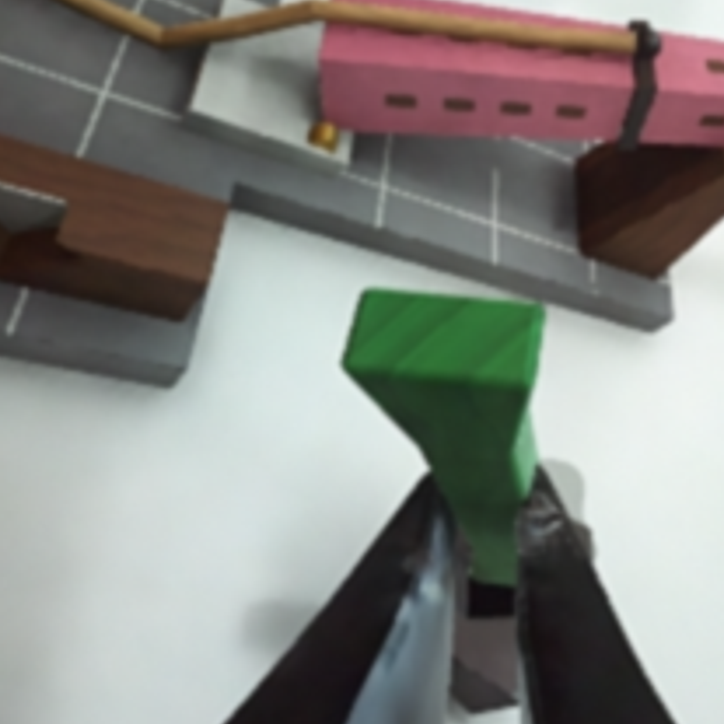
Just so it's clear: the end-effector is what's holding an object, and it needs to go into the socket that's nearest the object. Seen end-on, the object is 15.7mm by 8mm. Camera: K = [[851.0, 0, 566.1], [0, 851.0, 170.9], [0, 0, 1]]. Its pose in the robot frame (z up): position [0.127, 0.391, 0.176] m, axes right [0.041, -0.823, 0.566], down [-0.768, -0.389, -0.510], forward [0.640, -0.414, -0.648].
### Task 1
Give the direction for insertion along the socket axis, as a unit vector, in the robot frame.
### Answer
[0.10, -0.58, -0.81]
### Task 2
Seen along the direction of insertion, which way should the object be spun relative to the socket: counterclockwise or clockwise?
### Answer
It should be spun counterclockwise.
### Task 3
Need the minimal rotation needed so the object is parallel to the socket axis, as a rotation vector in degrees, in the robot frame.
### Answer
[0, -1, 1]
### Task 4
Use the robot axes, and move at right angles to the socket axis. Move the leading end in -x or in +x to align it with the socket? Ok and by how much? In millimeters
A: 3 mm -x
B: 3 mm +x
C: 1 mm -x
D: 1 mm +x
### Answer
A
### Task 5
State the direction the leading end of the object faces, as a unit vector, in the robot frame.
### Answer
[0.07, -0.59, -0.81]
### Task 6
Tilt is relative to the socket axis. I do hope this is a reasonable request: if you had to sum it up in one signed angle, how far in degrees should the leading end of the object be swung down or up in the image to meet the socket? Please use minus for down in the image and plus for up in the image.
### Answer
+2°
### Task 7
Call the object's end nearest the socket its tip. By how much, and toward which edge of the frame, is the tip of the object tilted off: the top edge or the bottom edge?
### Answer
2° toward the bottom edge
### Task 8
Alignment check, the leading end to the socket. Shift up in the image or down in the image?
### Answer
down
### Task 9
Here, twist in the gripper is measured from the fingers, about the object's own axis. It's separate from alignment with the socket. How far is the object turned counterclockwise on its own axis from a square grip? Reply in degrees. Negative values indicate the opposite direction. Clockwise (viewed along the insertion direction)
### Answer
-8
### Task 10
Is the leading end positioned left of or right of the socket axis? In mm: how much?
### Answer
2 mm right
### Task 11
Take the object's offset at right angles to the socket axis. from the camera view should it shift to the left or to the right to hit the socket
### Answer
to the left
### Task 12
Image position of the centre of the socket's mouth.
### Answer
(511, 583)
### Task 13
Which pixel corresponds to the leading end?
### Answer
(521, 560)
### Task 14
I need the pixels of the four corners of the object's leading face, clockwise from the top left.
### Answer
(478, 529), (572, 539), (567, 593), (469, 582)
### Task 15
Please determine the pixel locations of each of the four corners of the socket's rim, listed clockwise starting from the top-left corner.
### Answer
(458, 552), (563, 548), (565, 615), (456, 619)
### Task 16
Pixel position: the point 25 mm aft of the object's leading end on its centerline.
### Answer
(508, 522)
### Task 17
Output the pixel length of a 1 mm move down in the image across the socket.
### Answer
6.7
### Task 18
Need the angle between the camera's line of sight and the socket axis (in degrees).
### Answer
10
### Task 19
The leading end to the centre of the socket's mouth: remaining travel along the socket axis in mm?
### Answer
Hard to tell when looking along the axis: probably 0 to 8 mm. A look from the side would settle it.
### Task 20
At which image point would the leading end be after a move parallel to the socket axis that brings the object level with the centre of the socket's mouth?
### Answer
(523, 566)
